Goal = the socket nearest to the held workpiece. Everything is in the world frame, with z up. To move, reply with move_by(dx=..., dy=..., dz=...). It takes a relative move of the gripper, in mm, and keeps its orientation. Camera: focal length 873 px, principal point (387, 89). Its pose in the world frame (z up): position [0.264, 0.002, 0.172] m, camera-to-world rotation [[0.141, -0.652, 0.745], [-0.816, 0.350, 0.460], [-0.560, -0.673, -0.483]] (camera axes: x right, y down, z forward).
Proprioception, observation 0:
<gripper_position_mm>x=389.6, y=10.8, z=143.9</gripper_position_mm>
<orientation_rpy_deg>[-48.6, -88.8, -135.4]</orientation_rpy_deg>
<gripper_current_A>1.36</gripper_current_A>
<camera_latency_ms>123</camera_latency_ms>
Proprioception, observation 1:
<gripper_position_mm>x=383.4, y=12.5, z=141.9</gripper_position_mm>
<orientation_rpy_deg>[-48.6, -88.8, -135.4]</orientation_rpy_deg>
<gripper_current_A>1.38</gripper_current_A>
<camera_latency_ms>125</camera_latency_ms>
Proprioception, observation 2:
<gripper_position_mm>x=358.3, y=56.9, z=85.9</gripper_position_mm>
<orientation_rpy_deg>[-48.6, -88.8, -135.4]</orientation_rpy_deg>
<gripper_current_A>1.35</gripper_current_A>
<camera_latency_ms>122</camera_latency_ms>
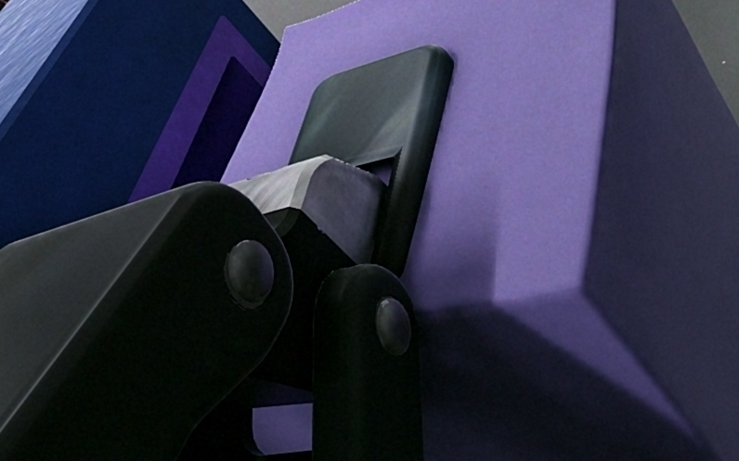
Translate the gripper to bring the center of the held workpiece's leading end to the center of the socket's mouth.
move_by(dx=0.0, dy=8.6, dz=-0.9)
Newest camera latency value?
122 ms
